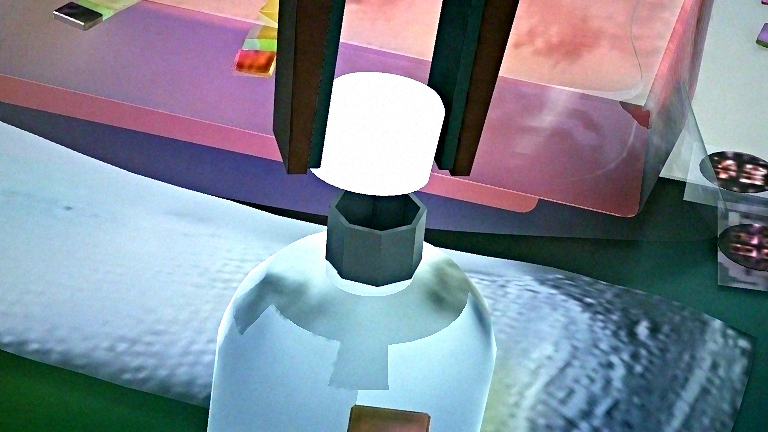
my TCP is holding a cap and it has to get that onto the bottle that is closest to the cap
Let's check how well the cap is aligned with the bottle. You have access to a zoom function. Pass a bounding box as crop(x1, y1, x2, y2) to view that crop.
crop(190, 0, 530, 340)
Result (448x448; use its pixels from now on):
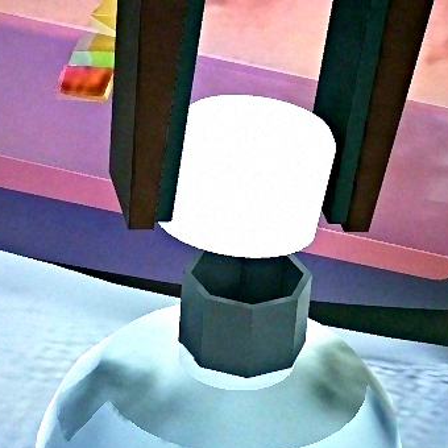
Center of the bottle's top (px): (246, 273)
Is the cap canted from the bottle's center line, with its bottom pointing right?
No
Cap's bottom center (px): (235, 221)
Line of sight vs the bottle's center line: 58°
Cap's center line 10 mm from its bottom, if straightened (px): (239, 171)
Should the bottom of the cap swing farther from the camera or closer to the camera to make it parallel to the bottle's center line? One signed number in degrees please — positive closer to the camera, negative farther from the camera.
-6
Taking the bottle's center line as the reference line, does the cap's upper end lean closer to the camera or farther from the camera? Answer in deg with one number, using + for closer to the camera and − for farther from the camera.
-6
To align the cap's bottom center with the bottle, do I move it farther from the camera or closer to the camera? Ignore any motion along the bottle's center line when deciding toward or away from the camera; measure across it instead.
Farther
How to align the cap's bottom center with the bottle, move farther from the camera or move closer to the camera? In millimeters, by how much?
13 mm farther
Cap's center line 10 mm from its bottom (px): (243, 168)
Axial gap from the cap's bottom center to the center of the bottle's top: 19 mm
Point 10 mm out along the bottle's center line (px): (250, 226)
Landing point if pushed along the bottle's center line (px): (228, 311)
